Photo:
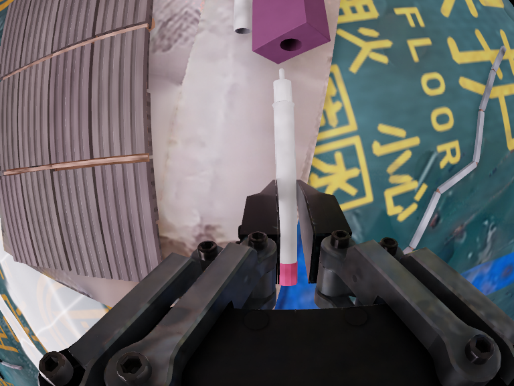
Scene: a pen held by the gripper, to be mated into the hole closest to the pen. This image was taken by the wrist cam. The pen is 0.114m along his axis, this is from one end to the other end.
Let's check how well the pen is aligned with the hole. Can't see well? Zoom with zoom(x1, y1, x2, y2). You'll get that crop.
zoom(210, 0, 370, 160)
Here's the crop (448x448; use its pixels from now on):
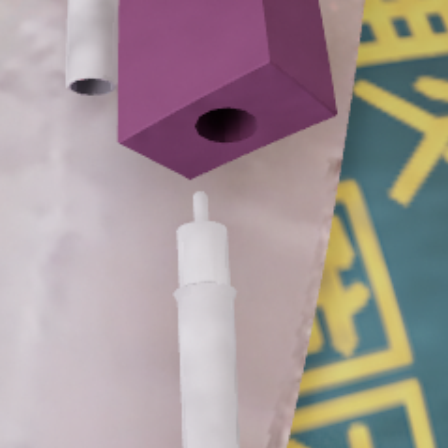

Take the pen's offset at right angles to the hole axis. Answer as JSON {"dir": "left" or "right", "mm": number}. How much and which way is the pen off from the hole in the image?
{"dir": "left", "mm": 5.9}

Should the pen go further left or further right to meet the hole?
right

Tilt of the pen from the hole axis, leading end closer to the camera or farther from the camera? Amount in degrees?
Closer, 5°
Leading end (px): (199, 191)
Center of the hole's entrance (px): (226, 125)
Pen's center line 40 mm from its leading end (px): (209, 391)
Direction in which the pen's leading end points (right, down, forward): [-0.03, -1.00, -0.01]
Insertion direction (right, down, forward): [0.00, -1.00, 0.07]
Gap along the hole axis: 15.3 mm
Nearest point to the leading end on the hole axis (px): (230, 188)
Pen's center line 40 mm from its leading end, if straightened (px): (205, 387)
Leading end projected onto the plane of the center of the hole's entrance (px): (197, 129)
